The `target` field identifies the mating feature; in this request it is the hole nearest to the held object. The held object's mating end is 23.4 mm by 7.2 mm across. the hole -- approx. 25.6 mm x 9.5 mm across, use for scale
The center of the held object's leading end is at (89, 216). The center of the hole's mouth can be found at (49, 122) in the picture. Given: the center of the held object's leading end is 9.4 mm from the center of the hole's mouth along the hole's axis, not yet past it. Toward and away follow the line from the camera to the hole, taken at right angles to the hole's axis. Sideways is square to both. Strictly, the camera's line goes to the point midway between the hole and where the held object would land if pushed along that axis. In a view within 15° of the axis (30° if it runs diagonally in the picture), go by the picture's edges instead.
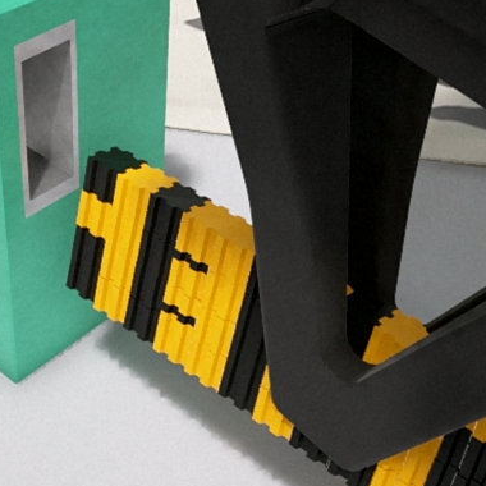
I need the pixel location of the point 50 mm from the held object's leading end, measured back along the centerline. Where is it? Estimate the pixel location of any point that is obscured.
(352, 386)

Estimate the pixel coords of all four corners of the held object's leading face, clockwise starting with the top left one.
(84, 154), (116, 145), (93, 271), (62, 284)

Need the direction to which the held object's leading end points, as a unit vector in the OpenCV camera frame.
[-0.76, -0.42, 0.50]

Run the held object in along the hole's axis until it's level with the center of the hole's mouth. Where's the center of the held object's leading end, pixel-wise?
(48, 189)

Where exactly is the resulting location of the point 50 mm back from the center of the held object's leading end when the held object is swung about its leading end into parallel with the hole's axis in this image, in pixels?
(353, 388)

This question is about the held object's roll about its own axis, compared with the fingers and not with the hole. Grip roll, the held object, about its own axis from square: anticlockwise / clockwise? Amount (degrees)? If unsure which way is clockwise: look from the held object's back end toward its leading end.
Clockwise, 6°

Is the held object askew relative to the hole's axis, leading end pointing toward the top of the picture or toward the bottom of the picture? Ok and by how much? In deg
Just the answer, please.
0°

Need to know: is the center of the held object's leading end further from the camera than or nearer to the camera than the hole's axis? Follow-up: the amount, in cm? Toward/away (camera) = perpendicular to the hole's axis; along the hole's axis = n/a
Further, 0.9 cm

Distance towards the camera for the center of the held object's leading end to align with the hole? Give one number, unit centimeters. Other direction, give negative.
0.9

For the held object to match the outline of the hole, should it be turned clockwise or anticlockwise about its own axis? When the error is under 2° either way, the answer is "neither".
Anticlockwise

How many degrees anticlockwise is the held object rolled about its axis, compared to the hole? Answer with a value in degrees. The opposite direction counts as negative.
-14

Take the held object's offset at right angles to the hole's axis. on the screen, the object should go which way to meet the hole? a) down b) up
b

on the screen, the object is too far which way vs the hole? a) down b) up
a

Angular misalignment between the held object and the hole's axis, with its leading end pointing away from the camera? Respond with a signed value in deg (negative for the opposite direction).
1
